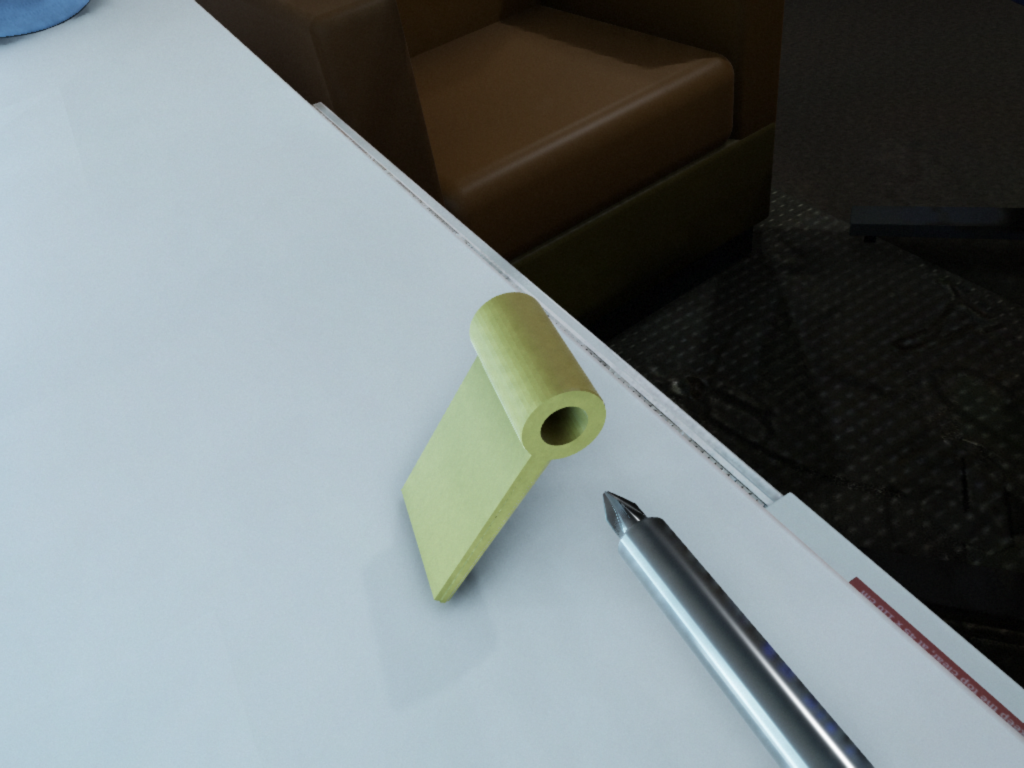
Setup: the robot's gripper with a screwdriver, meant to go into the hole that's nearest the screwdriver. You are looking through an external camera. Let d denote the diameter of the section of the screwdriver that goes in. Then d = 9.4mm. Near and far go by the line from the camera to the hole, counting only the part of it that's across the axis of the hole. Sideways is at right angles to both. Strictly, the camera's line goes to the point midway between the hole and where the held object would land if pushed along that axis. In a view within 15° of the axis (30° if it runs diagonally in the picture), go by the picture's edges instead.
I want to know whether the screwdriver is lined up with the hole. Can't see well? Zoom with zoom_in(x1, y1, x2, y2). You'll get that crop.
zoom_in(450, 350, 750, 650)
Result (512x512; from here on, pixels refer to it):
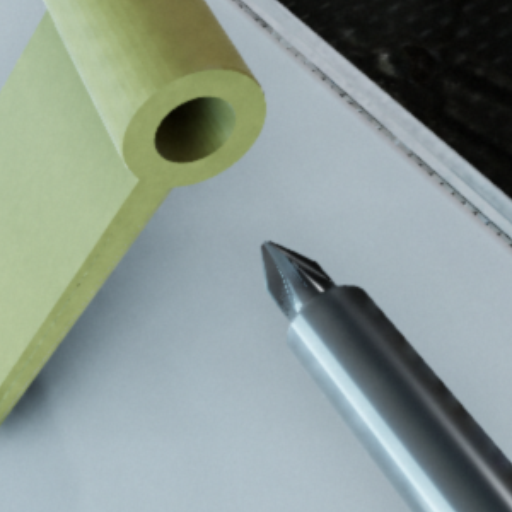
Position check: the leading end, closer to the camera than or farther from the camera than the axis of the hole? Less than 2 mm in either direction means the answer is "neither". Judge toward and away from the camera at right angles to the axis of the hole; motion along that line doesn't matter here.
neither
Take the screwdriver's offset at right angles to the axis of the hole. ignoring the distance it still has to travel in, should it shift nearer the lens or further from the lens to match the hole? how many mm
further from the lens, 0.7 mm
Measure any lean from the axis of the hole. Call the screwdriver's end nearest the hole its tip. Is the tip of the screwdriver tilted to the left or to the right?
The tip is tilted to the left.
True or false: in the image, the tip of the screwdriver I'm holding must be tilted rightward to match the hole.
True
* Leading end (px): (265, 243)
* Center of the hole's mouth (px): (195, 130)
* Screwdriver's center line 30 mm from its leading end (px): (446, 469)
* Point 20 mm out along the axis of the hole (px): (267, 256)
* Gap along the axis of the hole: 19.1 mm
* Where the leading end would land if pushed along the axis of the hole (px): (196, 124)
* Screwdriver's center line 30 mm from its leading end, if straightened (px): (407, 491)
